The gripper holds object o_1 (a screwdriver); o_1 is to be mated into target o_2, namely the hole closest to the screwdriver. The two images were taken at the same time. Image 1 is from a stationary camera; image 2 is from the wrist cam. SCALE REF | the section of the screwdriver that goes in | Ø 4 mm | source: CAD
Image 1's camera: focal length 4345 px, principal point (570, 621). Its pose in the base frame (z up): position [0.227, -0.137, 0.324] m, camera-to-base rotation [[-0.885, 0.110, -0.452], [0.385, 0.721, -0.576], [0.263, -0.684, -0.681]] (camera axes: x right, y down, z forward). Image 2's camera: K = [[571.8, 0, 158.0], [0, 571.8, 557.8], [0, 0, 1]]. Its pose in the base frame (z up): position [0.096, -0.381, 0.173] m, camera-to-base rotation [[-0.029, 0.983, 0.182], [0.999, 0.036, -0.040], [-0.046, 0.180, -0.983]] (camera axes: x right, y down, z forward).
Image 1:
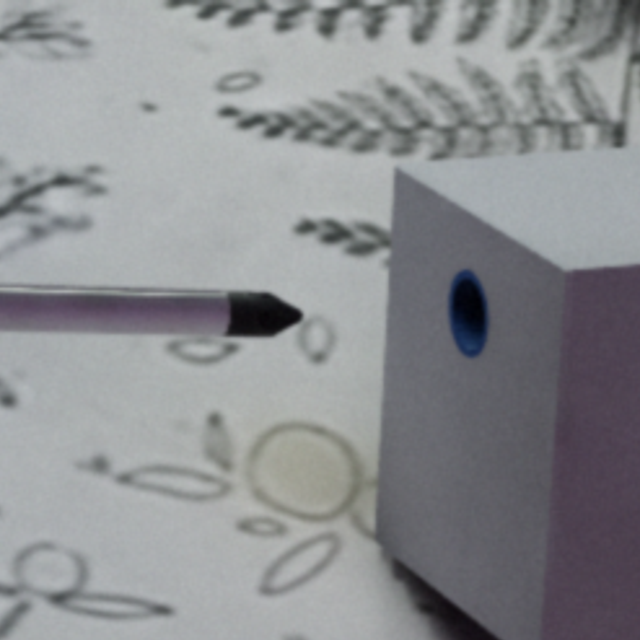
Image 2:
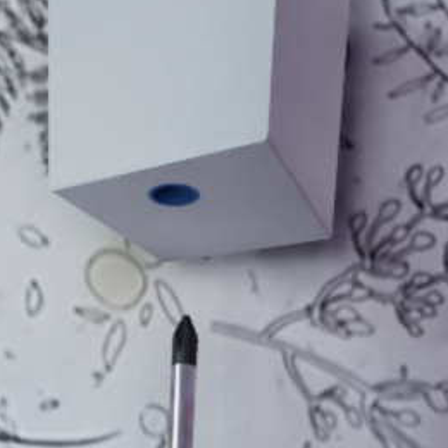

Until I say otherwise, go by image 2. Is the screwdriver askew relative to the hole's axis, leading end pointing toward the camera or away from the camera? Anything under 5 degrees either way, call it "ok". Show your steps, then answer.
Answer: If it were straight, the screwdriver would be seen about 77° from end-on
It's seen about 70° from end-on
Its rear end leans 77 - 70 = 7° toward the camera, so its leading end points away from the camera
Final answer: away

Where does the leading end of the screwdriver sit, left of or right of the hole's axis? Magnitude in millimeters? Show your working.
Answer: Leading end at (186, 316), hole at (173, 195)
Gap along the axis ≈ 18.5 mm
Pushed straight in, it lands at (191, 182)
Its miss has a component of 16.7 px right
Scale that way ≈ 6.64 px/mm
Offset = 16.7 / 6.64 = 2.5 mm
Final answer: right, 2.5 mm

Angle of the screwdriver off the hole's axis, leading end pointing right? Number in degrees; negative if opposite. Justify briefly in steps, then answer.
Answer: Leading end at (186, 316)
10 mm back along its center line: (183, 382)
If it were straight, that would be at (183, 383)
The difference has a component of 1.0 px left
At about 6.45 px/mm, that's 1.0 / 6.45 = 0.2 mm
Its rear end leans asin(0.2 / 10) = 1° that way, so its leading end points right
Final answer: 1

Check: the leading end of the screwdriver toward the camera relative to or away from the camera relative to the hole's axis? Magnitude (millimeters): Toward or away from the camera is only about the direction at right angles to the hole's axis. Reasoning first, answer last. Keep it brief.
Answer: Image 2: leading end at (186, 316), hole at (173, 195)
Image 1: leading end at (300, 315), hole at (468, 313)
Let g be the gap along the axis, d the offset away from image 2's camera, and s the offset to the right in image 2
s ≈ 2.5 mm
In image 2 it looks 15.5 mm out along the axis: 0.93 g + 0.37 d = 15.5
In image 1 it looks -1.1 mm across the axis (down is positive): 0.69 d + 0.72 s = -1.1
Solving: g = 18.3 mm, d = -4.2 mm
Final answer: toward, 4.2 mm
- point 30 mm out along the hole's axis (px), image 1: (156, 341)
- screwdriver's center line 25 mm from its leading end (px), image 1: (35, 308)
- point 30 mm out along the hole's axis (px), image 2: (167, 396)
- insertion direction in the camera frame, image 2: [0.03, -0.98, -0.18]
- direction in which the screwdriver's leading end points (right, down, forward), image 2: [0.05, -1.00, -0.06]
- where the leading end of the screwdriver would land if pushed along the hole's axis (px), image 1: (491, 299)
